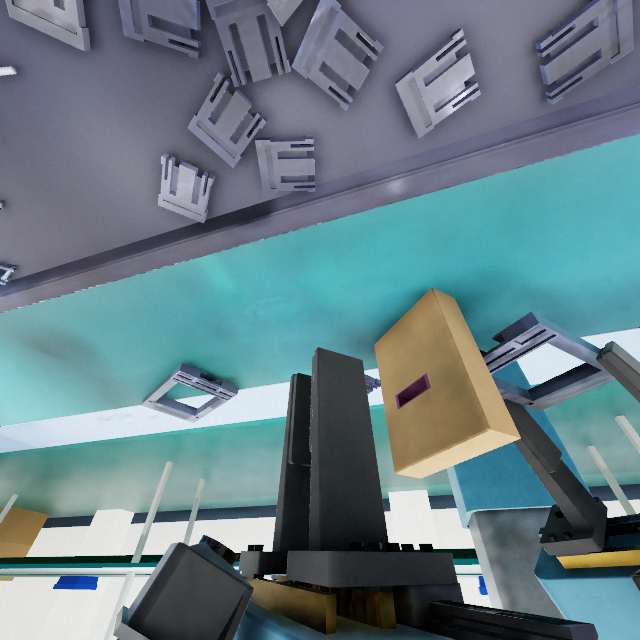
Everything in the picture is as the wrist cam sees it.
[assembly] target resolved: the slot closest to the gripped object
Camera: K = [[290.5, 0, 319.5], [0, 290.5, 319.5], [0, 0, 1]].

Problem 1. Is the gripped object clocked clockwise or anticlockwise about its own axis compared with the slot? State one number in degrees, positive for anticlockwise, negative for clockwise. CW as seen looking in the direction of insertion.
-7
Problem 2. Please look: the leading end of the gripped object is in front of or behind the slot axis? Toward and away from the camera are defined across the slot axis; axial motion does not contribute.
In front
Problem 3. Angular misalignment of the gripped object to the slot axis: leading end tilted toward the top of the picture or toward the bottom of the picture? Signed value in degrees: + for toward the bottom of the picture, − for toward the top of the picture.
6
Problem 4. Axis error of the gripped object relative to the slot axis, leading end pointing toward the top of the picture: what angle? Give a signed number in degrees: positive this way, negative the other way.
-6
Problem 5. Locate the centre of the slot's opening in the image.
[411, 391]
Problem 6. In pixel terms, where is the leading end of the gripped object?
[369, 390]
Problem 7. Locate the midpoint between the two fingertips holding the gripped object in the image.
[325, 369]
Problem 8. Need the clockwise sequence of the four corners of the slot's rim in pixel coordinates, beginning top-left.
[397, 395], [424, 375], [427, 388], [400, 407]
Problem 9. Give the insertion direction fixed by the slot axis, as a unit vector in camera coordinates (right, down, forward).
[0.89, 0.32, 0.32]
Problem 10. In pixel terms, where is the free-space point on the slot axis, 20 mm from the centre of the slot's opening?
[381, 382]
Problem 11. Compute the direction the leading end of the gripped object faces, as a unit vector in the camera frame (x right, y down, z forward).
[0.87, 0.42, 0.25]
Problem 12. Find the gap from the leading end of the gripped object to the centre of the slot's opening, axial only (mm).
27 mm
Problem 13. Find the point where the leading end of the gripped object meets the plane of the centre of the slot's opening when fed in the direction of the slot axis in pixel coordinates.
[411, 402]
